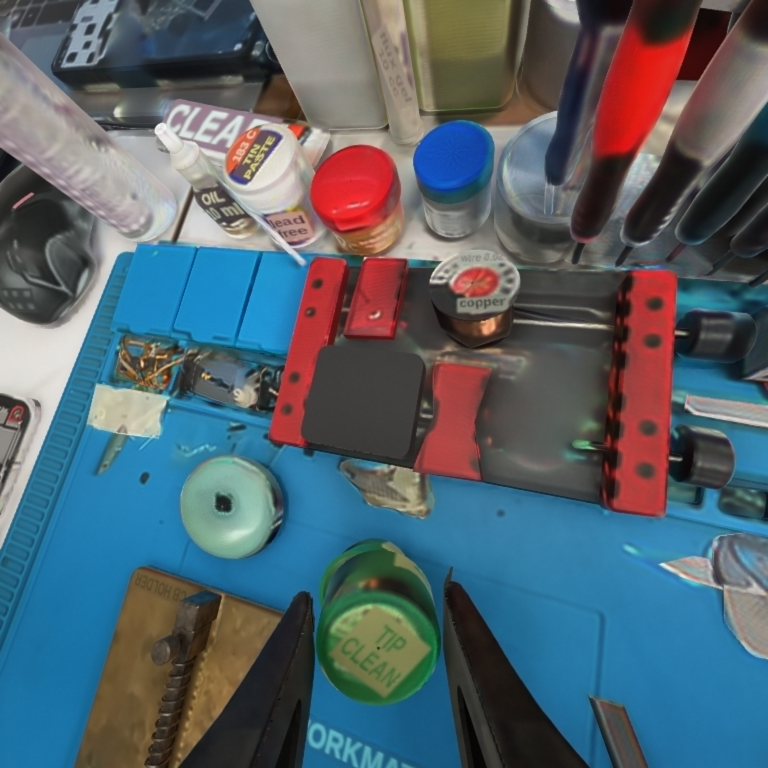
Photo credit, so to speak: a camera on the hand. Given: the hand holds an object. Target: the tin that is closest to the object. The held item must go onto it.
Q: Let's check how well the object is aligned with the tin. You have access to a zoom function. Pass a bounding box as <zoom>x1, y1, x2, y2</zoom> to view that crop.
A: <zoom>300, 460, 570, 730</zoom>
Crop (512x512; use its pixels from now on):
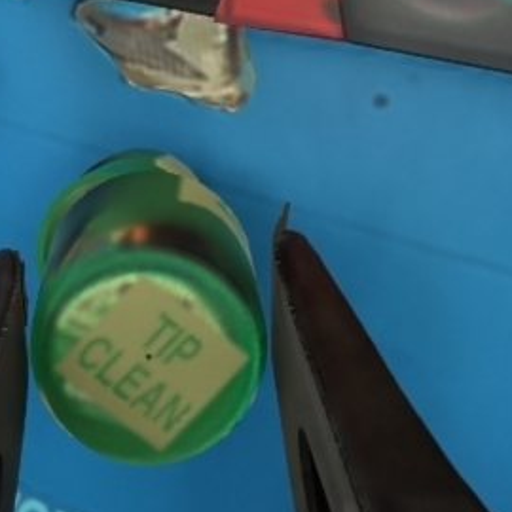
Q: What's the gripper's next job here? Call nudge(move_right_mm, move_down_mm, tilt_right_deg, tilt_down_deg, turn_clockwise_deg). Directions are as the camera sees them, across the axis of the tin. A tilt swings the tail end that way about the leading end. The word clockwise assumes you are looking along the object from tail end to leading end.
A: nudge(-10.9, 2.4, -14, -15, 0)
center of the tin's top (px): (108, 256)
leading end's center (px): (149, 272)
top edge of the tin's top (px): (110, 171)
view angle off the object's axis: 31°
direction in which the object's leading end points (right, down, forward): [-0.01, -0.01, 1.00]
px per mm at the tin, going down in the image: 6.6
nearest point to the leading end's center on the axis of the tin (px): (78, 284)
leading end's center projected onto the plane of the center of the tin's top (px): (172, 245)
